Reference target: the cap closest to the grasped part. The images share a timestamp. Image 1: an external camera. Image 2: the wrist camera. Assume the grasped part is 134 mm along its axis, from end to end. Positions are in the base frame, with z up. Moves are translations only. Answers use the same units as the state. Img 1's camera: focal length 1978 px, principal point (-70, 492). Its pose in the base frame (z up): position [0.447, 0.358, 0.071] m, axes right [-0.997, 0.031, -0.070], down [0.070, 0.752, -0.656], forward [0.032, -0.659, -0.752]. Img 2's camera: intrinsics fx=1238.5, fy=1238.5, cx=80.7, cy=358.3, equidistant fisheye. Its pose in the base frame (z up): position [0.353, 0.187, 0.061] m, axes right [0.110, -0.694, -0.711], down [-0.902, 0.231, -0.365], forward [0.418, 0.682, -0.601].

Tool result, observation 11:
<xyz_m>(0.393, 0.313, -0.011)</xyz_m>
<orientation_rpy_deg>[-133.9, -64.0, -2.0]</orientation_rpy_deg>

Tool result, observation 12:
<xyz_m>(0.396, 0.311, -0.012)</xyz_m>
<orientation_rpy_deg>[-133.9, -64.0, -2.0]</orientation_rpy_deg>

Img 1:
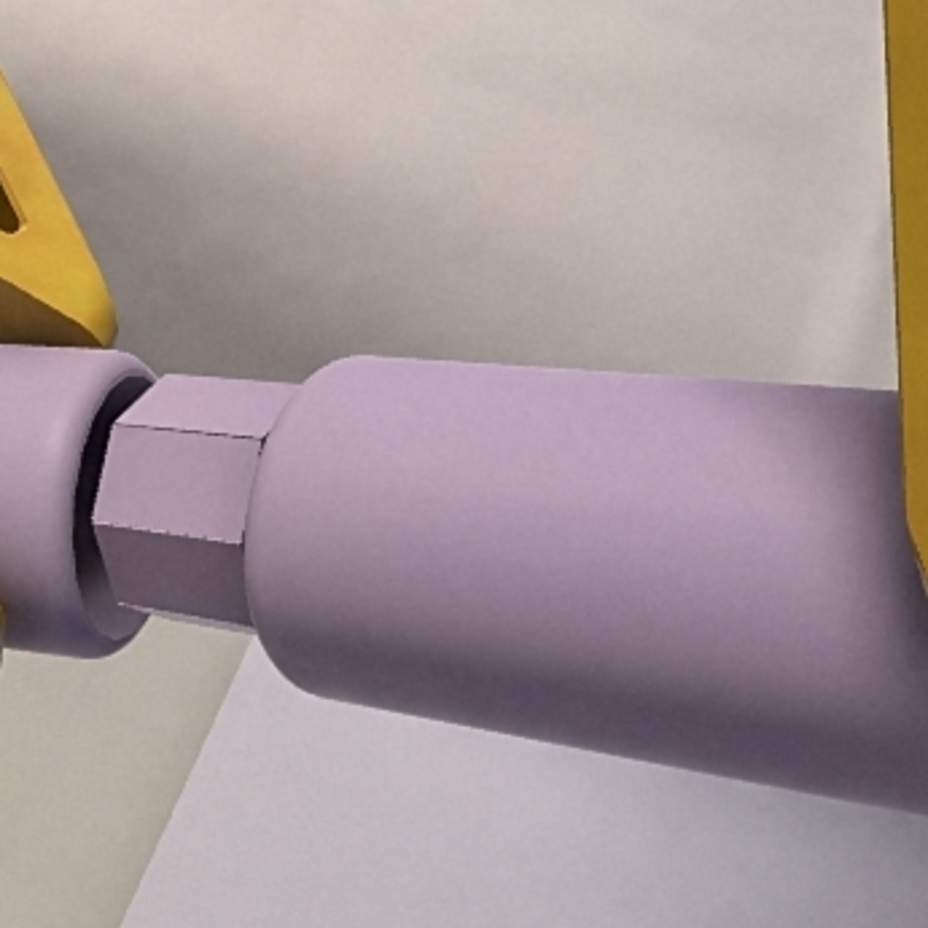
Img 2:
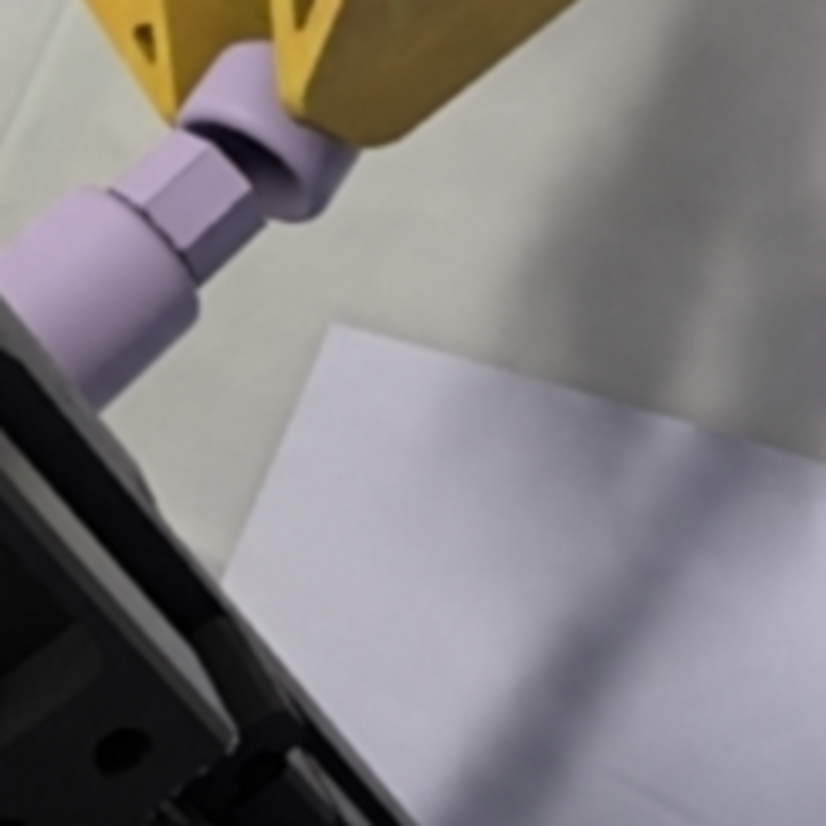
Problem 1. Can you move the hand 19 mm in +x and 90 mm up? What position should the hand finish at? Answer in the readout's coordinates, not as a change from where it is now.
(0.415, 0.311, 0.078)
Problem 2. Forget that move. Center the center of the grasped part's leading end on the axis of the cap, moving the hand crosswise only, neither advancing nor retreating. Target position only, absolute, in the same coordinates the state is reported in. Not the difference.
(0.395, 0.311, -0.014)
